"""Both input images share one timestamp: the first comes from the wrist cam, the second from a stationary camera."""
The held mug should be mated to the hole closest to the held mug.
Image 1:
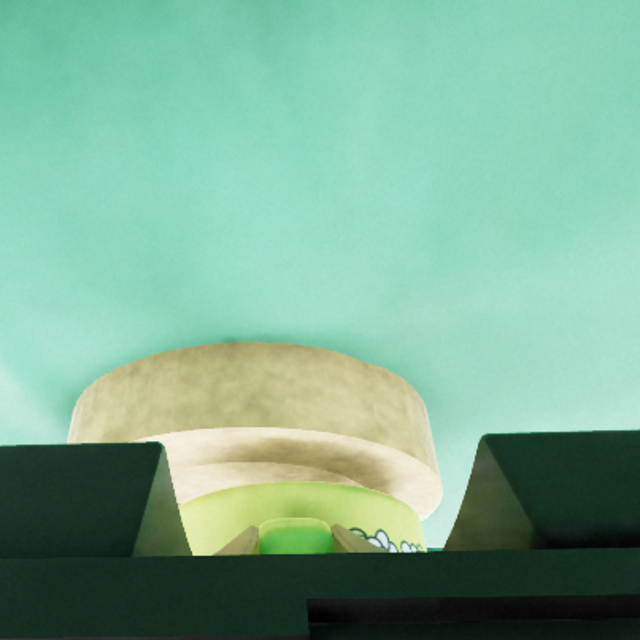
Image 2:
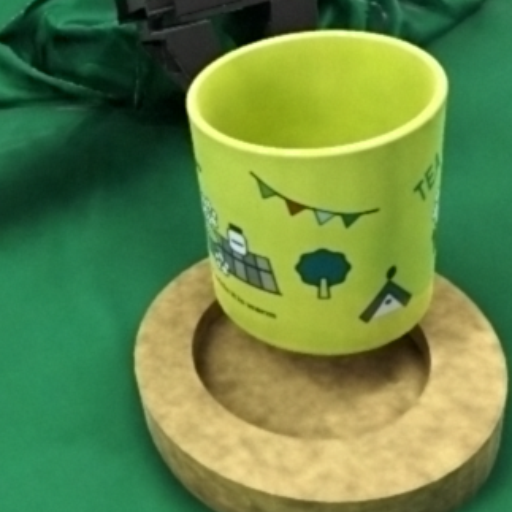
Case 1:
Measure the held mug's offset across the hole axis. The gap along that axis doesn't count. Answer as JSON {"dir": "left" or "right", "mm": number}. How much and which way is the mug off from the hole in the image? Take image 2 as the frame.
{"dir": "right", "mm": 6.5}
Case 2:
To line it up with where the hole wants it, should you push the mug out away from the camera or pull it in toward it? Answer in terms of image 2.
Pull in
